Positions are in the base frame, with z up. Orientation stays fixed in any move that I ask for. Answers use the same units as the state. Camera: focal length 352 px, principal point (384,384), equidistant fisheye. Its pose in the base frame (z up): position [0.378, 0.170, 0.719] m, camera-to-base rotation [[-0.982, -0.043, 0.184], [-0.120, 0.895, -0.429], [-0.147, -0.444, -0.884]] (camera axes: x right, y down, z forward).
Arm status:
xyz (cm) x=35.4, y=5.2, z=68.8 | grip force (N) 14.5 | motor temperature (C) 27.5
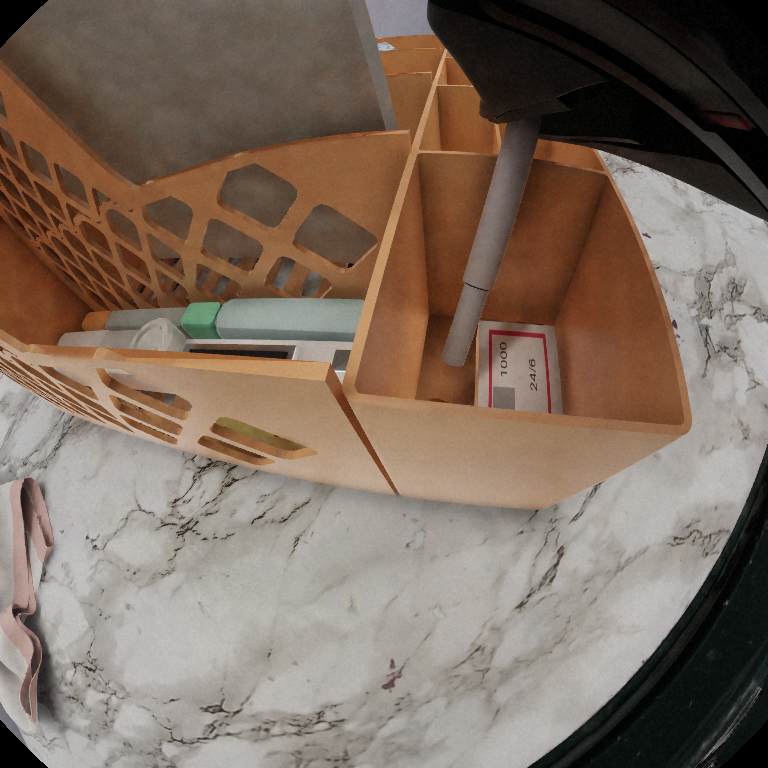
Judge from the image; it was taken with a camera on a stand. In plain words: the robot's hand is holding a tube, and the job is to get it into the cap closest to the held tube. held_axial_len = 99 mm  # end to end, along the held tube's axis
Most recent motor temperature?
27.5 C
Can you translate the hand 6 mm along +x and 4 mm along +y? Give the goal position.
x=36.0, y=5.6, z=68.8
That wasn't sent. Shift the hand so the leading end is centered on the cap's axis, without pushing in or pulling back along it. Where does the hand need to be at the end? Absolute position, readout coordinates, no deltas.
x=35.3, y=5.4, z=69.0
